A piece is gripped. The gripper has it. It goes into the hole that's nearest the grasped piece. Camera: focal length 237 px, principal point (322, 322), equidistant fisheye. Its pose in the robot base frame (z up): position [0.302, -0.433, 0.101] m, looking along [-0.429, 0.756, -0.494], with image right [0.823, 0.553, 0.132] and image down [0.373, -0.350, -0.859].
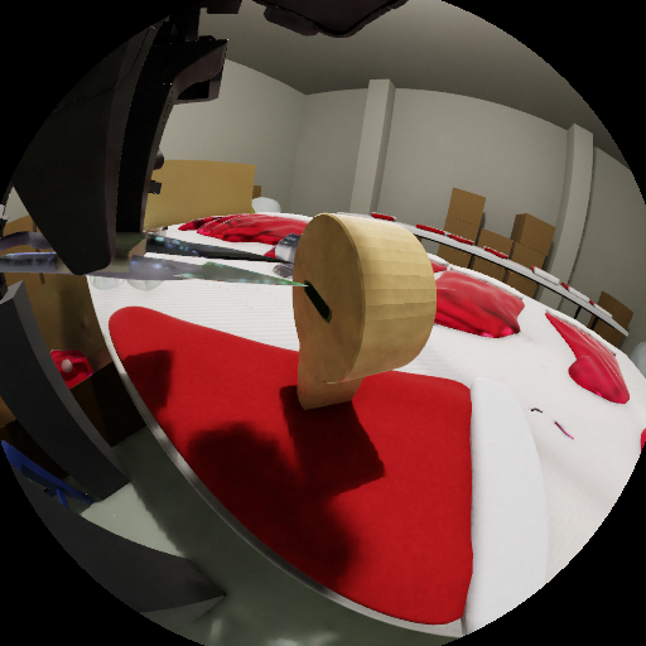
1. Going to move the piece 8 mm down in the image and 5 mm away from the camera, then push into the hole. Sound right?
Not yet. Swing the piece's back end 9 degrees down in the image and 8 degrees away from the camera, pivoting on its leading end. Then make that move, and slide it straight in.
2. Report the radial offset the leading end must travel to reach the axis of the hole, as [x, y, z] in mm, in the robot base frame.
[-1.2, 0.8, -9.2]
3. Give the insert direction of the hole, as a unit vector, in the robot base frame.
[0.55, 0.84, 0.00]
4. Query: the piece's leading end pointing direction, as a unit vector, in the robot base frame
[0.49, 0.85, -0.20]
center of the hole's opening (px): (315, 299)
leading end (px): (303, 274)
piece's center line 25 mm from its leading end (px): (221, 262)
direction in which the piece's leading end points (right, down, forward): [0.84, 0.06, 0.53]
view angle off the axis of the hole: 68 degrees
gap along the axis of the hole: 6 mm
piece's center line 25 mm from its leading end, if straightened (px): (219, 278)
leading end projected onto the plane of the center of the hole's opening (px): (321, 274)
